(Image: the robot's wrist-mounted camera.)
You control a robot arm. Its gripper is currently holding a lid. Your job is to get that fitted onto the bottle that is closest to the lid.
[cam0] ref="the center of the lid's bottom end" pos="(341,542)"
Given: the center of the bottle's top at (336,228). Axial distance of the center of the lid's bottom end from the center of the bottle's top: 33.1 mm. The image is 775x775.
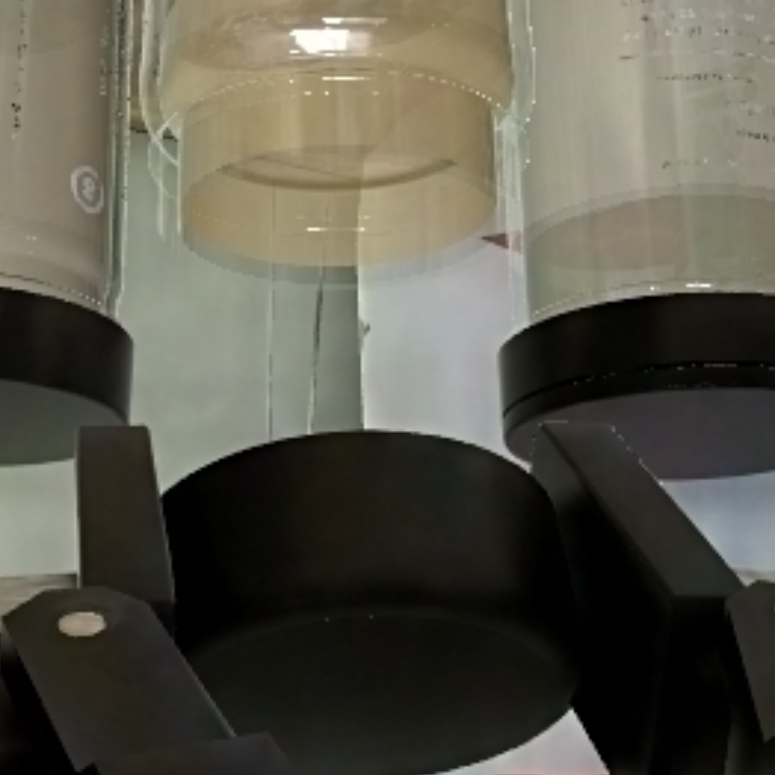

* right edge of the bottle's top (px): (522,224)
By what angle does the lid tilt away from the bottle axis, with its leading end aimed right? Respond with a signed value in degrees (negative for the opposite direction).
-4.8
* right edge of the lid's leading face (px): (555,528)
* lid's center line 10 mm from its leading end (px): (352,636)
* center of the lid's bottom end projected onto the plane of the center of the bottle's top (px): (336,227)
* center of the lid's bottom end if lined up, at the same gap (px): (341,543)
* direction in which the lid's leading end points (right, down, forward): [0.00, -0.79, 0.62]
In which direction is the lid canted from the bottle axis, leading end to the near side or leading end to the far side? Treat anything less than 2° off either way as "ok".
far side
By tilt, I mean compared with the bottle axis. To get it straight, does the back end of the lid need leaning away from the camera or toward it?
Away from the camera
